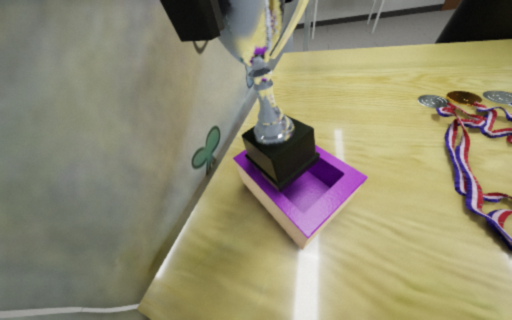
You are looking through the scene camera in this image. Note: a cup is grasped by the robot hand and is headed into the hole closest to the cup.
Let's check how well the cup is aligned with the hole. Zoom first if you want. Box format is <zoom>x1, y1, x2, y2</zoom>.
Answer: <zoom>170, 0, 470, 300</zoom>
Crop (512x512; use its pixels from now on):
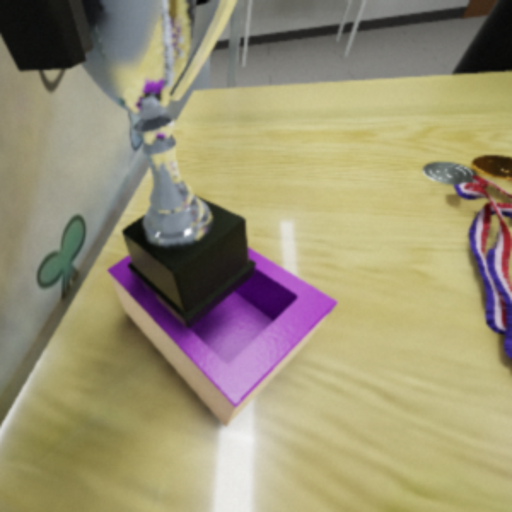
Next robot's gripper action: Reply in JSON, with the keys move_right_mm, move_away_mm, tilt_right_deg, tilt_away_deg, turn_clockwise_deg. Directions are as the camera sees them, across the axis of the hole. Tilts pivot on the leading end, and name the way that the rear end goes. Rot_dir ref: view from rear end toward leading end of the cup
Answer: {"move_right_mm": 16.9, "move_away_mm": -8.8, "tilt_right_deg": 5, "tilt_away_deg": -2, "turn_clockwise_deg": -1}
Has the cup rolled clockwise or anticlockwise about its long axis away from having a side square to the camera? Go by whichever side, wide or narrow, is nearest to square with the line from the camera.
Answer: Anticlockwise
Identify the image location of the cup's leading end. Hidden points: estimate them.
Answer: x=188, y=273
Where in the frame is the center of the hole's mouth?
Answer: x=219, y=292
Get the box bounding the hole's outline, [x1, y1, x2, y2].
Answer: [149, 241, 299, 365]
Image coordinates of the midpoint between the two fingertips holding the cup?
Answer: x=125, y=32
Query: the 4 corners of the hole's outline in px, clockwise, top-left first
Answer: x=149, y=289, x=214, y=241, x=299, y=296, x=227, y=365
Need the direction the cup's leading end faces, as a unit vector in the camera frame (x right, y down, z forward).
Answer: [0.24, 0.64, 0.73]
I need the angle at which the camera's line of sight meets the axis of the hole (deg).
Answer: 33.7
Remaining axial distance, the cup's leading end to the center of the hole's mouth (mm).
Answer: 5.4 mm
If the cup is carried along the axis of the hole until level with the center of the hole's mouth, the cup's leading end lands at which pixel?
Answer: x=188, y=278
